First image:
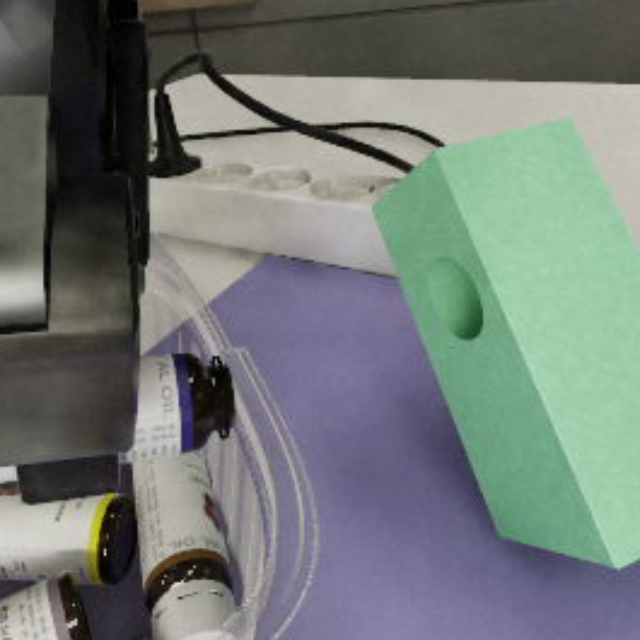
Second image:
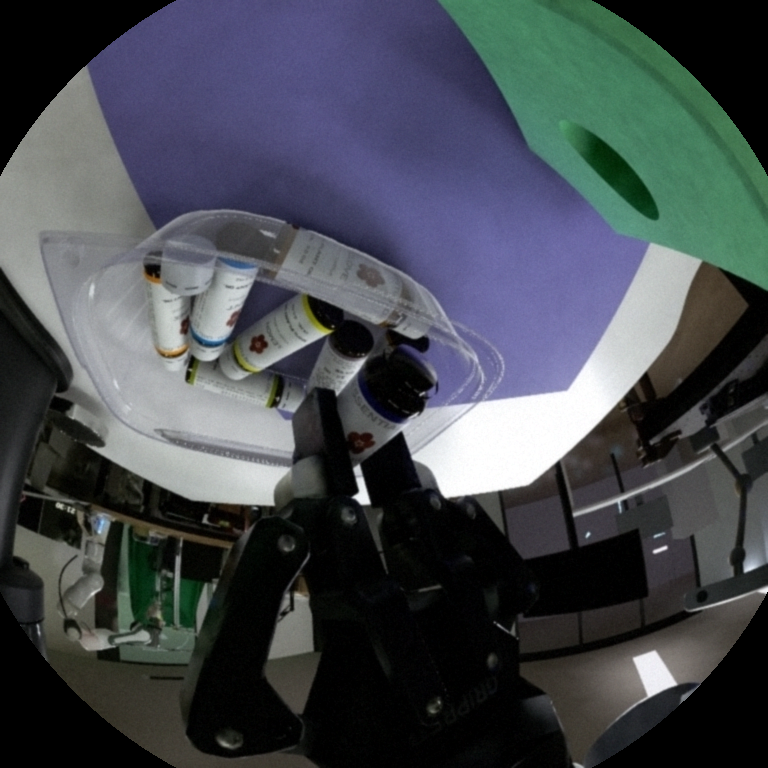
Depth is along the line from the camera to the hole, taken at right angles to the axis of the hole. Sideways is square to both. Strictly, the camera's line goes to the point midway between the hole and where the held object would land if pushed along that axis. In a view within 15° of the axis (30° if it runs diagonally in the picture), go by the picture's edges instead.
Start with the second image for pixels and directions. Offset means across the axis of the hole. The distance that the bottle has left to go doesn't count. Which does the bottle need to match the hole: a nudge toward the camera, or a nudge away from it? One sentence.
It needs a nudge toward the camera.
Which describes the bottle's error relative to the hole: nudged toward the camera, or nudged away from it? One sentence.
It's nudged away from the camera.
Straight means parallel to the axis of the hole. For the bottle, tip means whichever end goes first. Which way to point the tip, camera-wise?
Toward the camera.
